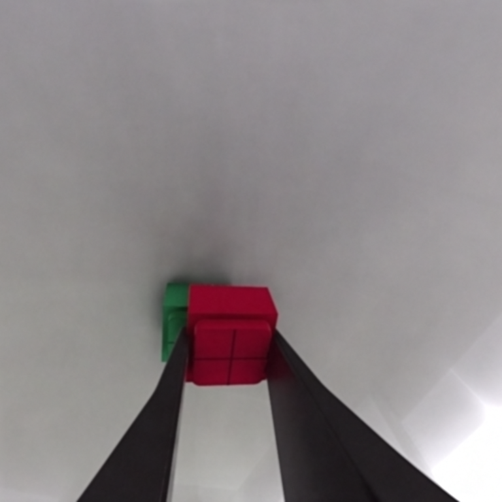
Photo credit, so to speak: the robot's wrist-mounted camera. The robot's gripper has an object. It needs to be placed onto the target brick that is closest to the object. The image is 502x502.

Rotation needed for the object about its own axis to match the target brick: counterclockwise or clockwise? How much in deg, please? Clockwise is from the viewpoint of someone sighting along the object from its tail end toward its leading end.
clockwise, 1°
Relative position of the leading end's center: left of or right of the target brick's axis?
right
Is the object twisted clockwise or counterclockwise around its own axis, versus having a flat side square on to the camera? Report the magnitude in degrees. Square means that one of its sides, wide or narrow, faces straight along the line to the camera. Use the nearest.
clockwise, 11°
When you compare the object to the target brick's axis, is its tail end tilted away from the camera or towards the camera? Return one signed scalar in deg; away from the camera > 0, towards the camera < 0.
-1
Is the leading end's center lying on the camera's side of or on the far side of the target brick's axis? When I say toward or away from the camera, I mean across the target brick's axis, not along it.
camera's side
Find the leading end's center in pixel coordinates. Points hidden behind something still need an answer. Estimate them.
(226, 318)
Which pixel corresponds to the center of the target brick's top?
(198, 342)
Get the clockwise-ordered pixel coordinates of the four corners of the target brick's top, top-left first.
(167, 317), (231, 318), (224, 365), (165, 366)
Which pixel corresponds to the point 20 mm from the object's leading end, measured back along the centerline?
(230, 351)
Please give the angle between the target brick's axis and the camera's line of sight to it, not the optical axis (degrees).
41°
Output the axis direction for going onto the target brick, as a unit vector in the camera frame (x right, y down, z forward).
[-0.16, -0.42, 0.89]
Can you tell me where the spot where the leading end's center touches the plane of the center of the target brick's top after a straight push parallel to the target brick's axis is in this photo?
(225, 315)
